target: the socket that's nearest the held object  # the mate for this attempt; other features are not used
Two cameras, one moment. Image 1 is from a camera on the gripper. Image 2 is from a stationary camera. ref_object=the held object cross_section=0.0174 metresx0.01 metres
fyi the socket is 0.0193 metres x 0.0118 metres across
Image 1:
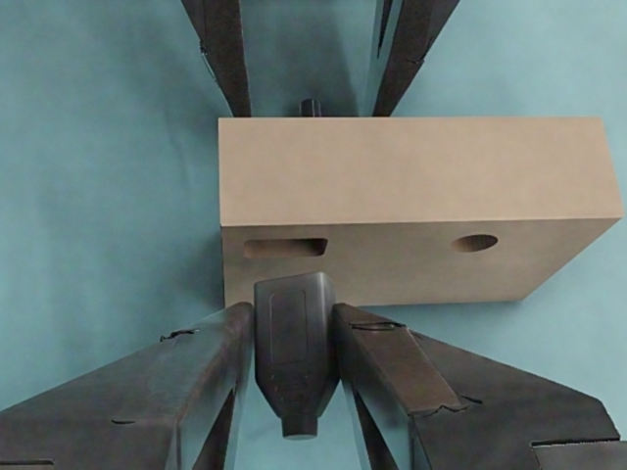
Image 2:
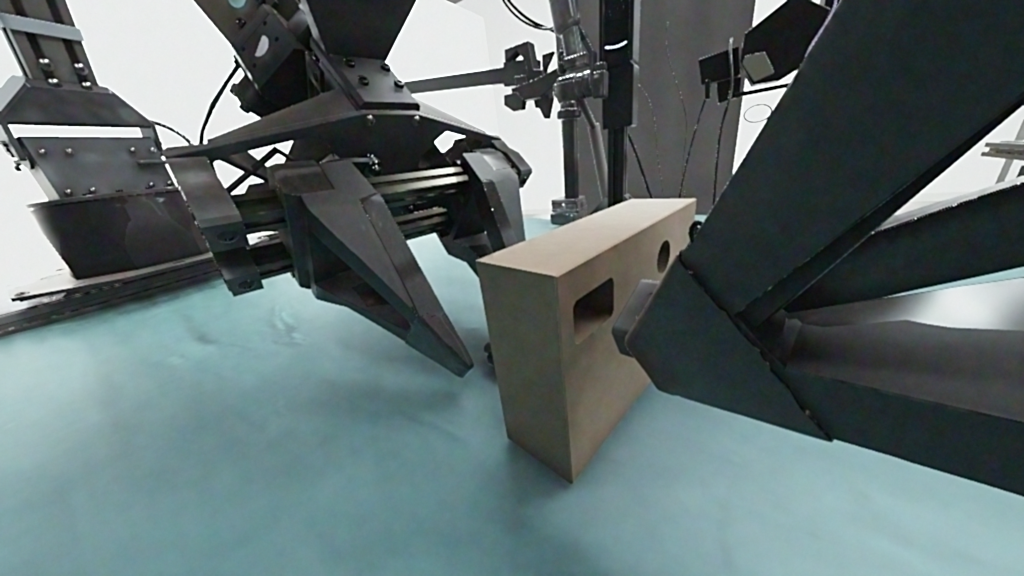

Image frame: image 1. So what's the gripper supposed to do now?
Swing the held object's rear end 3° away from the camera, pivoting on its leading end. Turn it 25° clockwise, as seen from its rear end. Move the held object 2 mm left. Then slide it straight in.
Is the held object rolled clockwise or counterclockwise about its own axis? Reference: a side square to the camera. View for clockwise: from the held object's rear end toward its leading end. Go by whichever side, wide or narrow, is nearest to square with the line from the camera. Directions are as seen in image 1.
Counterclockwise
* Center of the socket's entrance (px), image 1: (285,248)
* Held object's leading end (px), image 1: (294,281)
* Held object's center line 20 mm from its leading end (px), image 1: (297,367)
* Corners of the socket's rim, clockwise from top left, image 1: (244,239), (329,237), (323,256), (243,258)
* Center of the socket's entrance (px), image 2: (595,309)
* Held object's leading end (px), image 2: (629,315)
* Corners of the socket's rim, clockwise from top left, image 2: (572,303), (613,275), (613,314), (575,347)
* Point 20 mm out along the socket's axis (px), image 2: (679,331)
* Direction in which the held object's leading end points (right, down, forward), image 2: [-0.69, -0.15, 0.71]
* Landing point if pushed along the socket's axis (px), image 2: (598,307)
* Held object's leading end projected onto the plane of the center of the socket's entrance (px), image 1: (292,248)
